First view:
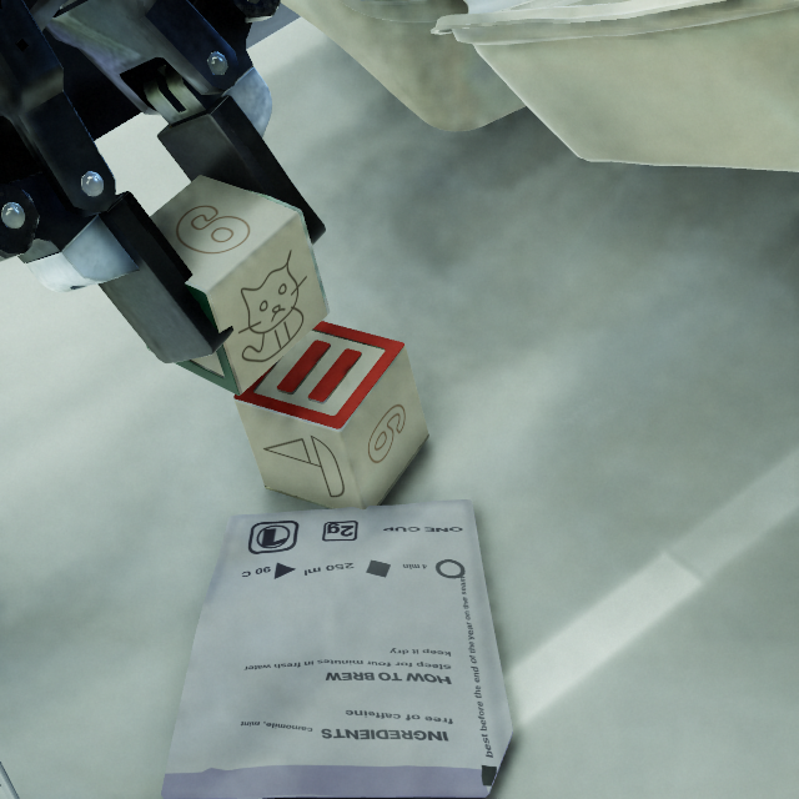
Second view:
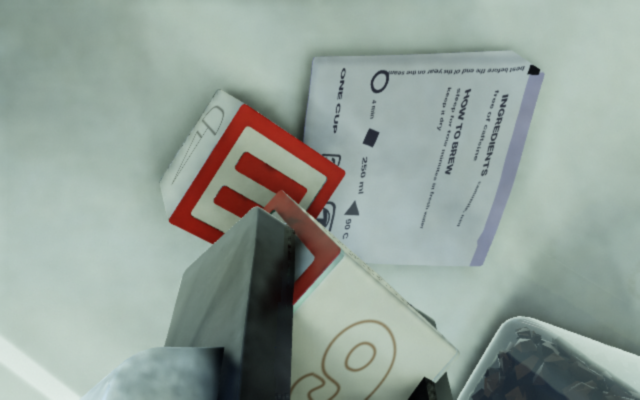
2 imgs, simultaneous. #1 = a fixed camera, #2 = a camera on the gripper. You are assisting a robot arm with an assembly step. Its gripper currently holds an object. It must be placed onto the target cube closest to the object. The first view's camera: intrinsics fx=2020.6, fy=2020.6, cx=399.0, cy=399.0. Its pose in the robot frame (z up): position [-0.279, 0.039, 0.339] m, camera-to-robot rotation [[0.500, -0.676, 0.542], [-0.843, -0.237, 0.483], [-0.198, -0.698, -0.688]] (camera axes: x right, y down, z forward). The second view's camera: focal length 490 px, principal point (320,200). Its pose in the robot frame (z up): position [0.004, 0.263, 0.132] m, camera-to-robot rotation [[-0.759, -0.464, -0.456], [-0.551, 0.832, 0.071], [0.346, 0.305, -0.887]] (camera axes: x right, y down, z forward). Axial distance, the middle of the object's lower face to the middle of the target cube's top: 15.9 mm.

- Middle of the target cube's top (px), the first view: (318,369)
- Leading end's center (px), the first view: (238,331)
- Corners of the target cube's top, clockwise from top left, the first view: (299,313), (406,341), (340,429), (230,397)
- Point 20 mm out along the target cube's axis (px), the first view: (298,305)
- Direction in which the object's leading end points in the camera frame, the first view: [0.18, 0.70, 0.69]
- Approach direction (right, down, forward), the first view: [0.20, 0.70, 0.69]
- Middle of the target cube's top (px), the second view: (262,196)
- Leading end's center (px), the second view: (283,289)
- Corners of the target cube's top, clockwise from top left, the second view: (243,101), (348,172), (278,278), (166,223)
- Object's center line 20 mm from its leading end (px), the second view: (317,344)
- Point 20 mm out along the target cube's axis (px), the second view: (288,228)
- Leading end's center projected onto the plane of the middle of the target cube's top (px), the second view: (263,256)
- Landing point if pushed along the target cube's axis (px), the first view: (256,382)
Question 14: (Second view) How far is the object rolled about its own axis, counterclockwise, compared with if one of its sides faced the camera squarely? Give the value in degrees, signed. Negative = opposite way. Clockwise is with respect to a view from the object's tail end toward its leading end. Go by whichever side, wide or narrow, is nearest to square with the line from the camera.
+18
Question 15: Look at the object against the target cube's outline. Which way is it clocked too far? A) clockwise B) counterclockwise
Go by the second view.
A
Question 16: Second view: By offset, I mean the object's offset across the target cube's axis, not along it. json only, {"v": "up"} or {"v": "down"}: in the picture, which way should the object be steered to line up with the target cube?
{"v": "up"}
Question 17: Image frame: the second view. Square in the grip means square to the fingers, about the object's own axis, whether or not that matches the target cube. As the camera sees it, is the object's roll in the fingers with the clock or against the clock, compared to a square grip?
with the clock
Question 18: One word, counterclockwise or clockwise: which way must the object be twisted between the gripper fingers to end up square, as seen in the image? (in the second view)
counterclockwise
